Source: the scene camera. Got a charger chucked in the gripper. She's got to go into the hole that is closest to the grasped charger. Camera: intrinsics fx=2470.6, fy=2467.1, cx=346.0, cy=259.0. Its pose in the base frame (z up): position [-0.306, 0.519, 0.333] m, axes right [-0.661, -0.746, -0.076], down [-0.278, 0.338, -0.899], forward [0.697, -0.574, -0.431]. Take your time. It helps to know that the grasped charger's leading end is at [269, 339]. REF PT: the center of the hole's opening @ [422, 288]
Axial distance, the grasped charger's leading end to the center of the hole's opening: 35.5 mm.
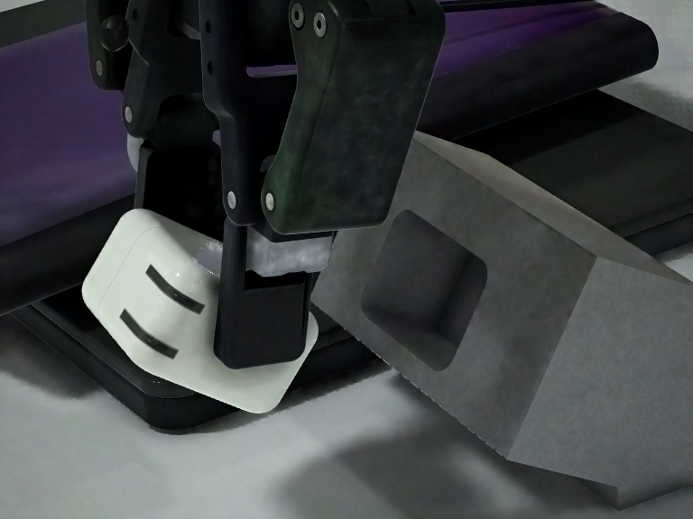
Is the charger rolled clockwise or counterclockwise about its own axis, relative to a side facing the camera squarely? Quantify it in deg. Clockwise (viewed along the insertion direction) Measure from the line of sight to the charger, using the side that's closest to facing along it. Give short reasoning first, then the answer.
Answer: Across its leading end, its midline runs from [244, 381] to [294, 297]
Square to the camera, that would run from [249, 385] to [288, 293]
So it's rolled about 14° clockwise
Answer: clockwise, 14°
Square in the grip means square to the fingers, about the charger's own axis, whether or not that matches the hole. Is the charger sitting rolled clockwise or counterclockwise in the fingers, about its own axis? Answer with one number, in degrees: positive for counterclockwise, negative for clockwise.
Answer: -3
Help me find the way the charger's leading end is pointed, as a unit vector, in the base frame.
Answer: [-0.18, -0.77, -0.61]
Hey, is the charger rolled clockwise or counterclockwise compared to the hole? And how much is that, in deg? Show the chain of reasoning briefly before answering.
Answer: Across its leading end, its midline runs from [244, 381] to [294, 297]
Matched to the hole, that would run from [245, 382] to [292, 296]
So it's rolled about 4° clockwise
Answer: clockwise, 4°
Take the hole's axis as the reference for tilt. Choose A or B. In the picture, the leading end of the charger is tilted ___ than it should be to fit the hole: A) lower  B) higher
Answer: A
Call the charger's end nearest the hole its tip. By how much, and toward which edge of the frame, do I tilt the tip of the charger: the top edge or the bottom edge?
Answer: 7° toward the top edge
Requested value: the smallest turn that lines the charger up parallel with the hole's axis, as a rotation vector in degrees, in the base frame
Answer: [-7, 2, 0]
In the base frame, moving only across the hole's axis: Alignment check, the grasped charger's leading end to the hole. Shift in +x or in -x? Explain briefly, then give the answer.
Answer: Move down in the image ≈ -22.8 mm, along [-0.11, 0.54, -0.84]
Move away from the camera ≈ -8.6 mm, along [0.97, -0.11, -0.20]
x: -22.8 × -0.11 + -8.6 × 0.97 = -5.8 mm
Answer: -x
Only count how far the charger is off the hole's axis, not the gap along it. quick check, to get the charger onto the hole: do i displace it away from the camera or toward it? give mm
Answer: toward the camera, 8.6 mm
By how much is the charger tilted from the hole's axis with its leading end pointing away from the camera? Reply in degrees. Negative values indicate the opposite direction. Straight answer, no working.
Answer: 2
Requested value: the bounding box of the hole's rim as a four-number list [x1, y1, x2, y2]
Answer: [355, 203, 493, 378]
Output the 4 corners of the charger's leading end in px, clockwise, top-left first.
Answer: [262, 265], [327, 331], [276, 416], [213, 347]
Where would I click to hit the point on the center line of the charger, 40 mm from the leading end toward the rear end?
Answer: [143, 287]
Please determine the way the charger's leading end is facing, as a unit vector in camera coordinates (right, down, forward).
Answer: [0.74, 0.34, 0.58]
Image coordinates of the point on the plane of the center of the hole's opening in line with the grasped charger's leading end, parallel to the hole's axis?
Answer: [380, 368]
